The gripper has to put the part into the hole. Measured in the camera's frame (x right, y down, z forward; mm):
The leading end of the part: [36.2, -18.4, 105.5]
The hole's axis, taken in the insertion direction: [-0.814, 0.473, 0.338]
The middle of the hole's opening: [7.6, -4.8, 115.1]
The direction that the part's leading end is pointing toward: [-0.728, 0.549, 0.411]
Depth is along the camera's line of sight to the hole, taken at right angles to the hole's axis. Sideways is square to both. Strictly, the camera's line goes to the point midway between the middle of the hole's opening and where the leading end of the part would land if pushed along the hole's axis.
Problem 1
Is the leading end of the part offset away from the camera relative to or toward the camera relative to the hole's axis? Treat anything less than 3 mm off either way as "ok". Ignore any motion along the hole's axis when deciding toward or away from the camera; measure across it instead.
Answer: ok
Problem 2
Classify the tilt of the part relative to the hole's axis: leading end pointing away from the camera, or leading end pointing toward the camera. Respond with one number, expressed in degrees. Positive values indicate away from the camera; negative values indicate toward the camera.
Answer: +5
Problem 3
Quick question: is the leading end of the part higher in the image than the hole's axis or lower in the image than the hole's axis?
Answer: Lower
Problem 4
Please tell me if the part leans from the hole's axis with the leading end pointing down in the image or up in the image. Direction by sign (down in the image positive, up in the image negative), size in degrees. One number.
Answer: +6
